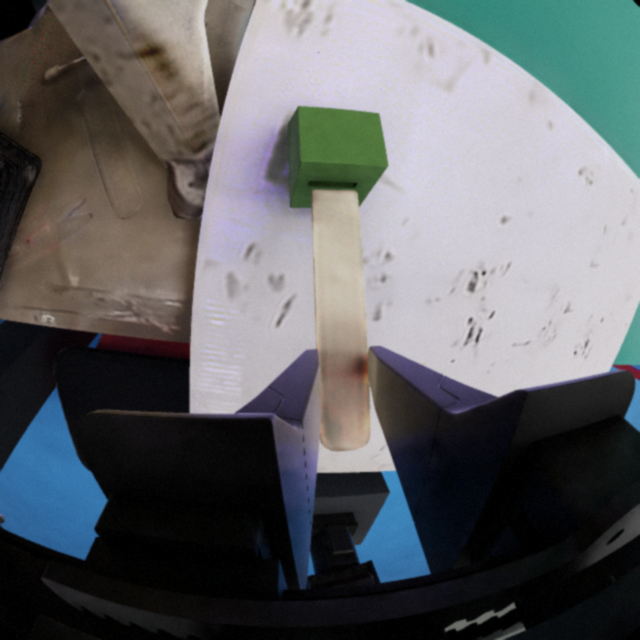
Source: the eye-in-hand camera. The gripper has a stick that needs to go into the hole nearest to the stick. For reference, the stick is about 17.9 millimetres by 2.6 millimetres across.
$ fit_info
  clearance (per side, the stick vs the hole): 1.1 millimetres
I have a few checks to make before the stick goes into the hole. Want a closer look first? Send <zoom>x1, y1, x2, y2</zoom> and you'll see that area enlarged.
<zoom>220, 160, 450, 390</zoom>
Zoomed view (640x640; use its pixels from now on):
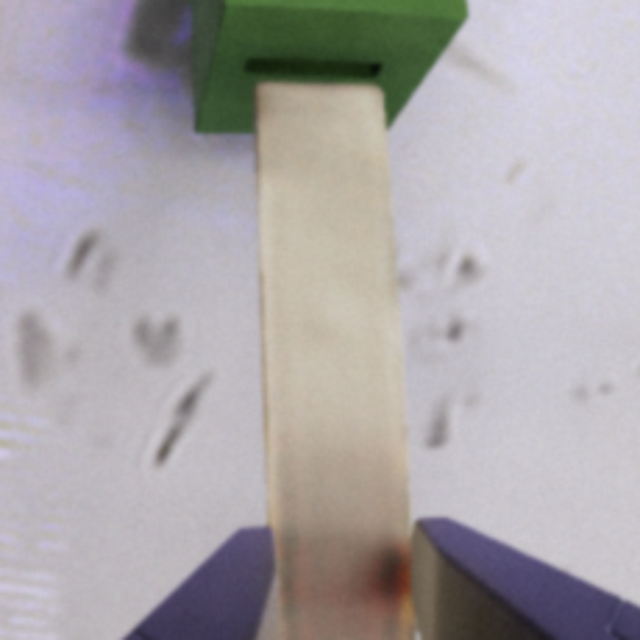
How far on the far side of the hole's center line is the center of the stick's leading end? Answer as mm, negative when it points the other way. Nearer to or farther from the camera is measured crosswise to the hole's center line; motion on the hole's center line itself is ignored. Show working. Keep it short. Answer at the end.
Leading end at (317,85), hole at (313,67)
Gap along the axis ≈ 5.7 mm
Pushed straight in, it lands at (314,51)
Its miss has a component of 16.7 px to the near side
Scale that way ≈ 3.22 px/mm
Offset = 16.7 / 3.22 = 5.2 mm
Final answer: -5.2
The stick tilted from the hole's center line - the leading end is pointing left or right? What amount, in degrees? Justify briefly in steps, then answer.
Leading end at (317,85)
50 mm back along its center line: (336,441)
If it were straight, that would be at (344,443)
The difference has a component of 7.4 px left
At about 7.92 px/mm, that's 7.4 / 7.92 = 0.9 mm
Its back end leans asin(0.9 / 50) = 1° that way, so its leading end points right
Final answer: 1° right
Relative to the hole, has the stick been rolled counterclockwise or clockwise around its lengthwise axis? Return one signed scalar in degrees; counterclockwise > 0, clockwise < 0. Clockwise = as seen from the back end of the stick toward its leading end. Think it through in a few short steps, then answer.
Across its leading end, its midline runs from (253,85) to (380,87)
Matched to the hole, that would run from (254,82) to (379,90)
So it's rolled about 5° counterclockwise
Final answer: +5
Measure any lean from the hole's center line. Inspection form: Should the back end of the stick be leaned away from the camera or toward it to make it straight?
The back end should be leaned 3° away from the camera.
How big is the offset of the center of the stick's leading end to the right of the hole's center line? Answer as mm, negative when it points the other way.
+0.4
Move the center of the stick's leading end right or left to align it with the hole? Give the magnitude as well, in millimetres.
0.4 mm left
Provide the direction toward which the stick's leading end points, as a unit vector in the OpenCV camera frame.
[-0.04, -0.99, 0.14]
